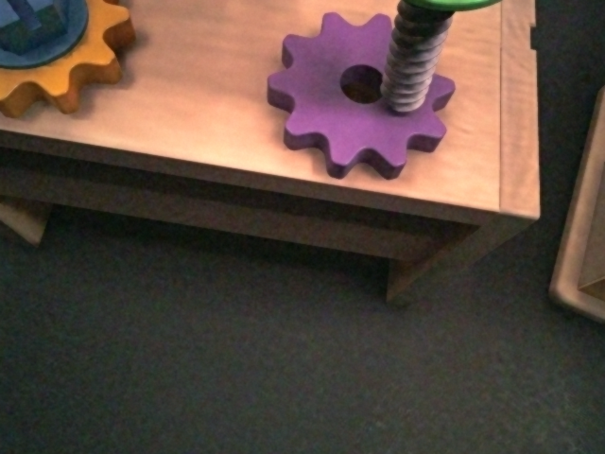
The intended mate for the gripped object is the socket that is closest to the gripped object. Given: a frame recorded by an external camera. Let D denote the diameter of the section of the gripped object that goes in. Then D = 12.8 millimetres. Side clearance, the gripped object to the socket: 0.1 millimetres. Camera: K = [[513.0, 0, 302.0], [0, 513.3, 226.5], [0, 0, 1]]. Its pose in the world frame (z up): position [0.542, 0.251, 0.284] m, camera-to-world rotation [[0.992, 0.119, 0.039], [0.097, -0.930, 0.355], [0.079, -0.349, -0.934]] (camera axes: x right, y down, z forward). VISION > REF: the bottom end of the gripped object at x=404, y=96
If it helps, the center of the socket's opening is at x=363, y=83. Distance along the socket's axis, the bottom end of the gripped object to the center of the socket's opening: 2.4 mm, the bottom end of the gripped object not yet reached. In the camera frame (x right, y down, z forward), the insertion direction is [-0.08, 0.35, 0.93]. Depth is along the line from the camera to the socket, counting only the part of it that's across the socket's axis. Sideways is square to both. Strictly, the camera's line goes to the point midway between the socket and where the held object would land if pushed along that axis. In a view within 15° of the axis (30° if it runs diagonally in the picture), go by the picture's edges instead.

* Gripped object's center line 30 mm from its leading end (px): x=428, y=12
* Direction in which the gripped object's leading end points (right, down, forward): [0.00, 0.39, 0.92]
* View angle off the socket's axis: 38 deg
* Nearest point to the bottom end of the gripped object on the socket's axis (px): x=364, y=78
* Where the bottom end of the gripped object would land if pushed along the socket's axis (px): x=402, y=101
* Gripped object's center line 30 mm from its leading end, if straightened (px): x=440, y=17

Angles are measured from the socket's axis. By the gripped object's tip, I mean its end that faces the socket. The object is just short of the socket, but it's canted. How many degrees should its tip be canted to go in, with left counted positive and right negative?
+5°

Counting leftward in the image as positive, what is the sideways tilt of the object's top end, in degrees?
5°

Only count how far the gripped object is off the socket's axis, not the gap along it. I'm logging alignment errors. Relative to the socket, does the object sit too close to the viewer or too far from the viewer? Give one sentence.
It sits too close to the viewer.

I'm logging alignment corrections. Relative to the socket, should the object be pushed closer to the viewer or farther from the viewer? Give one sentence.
It should be pushed farther from the viewer.

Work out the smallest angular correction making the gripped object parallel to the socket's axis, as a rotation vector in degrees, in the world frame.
[2, 5, 0]

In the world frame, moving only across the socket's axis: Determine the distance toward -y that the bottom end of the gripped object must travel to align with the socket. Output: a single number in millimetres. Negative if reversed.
-4.2

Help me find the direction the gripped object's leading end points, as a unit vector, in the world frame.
[0.09, -0.03, -1.00]

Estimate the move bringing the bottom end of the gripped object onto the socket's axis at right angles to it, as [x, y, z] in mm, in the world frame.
[-11.4, 4.2, 0.0]
